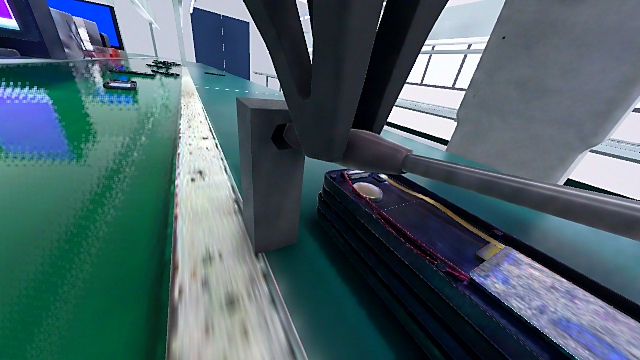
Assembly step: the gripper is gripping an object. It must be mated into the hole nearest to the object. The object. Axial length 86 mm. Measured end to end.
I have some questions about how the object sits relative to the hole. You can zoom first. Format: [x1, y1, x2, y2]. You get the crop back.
[260, 80, 360, 180]
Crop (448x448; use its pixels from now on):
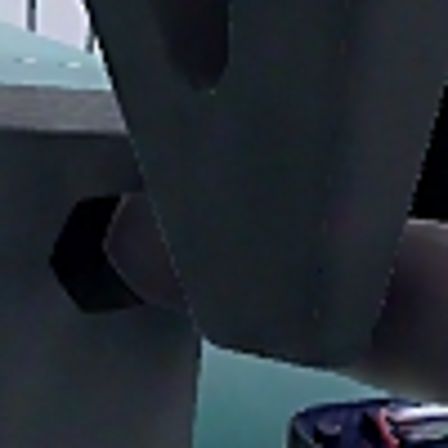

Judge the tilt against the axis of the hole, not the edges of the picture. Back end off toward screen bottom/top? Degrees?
Toward screen top, 9.8°

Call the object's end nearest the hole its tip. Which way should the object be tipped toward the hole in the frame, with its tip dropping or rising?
rising

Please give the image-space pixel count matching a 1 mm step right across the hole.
10.5

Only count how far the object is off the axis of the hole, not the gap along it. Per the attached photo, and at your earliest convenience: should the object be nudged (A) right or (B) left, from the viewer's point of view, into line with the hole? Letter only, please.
B

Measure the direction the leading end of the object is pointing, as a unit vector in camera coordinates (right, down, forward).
[-0.53, -0.29, 0.80]

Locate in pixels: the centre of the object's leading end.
(145, 239)

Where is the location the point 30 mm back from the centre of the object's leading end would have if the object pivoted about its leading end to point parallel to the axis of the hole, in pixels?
(328, 367)

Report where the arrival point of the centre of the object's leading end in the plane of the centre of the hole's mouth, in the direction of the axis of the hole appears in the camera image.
(140, 235)

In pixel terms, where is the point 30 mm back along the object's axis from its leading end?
(342, 289)

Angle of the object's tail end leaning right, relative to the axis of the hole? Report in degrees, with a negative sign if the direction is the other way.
2.2

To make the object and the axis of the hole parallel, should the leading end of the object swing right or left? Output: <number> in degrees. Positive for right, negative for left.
2.2

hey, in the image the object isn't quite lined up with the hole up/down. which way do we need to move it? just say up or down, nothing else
down

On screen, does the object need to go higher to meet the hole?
No

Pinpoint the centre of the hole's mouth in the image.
(112, 255)
